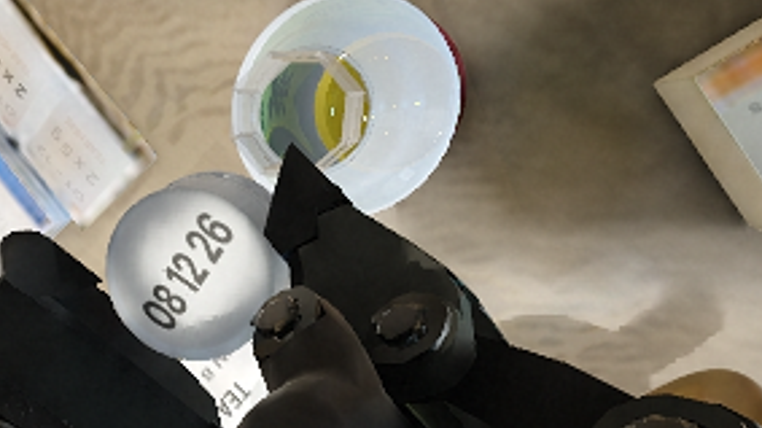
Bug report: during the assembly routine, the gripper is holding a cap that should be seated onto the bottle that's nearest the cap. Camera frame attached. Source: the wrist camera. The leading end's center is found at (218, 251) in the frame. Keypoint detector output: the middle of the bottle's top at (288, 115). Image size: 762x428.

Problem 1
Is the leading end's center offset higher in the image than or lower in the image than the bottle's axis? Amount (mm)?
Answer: 19.7 mm lower
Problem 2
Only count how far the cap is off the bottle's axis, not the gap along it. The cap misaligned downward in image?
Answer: Yes
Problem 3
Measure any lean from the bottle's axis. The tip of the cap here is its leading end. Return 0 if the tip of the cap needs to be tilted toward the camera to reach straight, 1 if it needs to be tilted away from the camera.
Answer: 0
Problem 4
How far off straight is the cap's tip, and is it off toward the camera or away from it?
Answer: 3°, away from the camera
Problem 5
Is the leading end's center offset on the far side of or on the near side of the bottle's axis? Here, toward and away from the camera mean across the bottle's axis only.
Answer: Far side
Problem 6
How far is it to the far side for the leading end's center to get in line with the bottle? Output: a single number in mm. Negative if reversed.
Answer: -18.6
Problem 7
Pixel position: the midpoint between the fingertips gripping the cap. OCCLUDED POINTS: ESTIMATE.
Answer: (218, 248)
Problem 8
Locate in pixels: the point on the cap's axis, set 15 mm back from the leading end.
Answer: (194, 270)
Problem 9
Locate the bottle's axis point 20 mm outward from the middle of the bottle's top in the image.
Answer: (260, 118)
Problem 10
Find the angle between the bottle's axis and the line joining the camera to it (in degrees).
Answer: 14
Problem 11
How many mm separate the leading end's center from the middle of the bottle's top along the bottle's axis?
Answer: Unclear when looking along the axis: probably 6 to 20 mm. A side view would settle it.
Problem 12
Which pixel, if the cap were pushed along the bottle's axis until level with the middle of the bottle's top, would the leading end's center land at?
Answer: (244, 235)
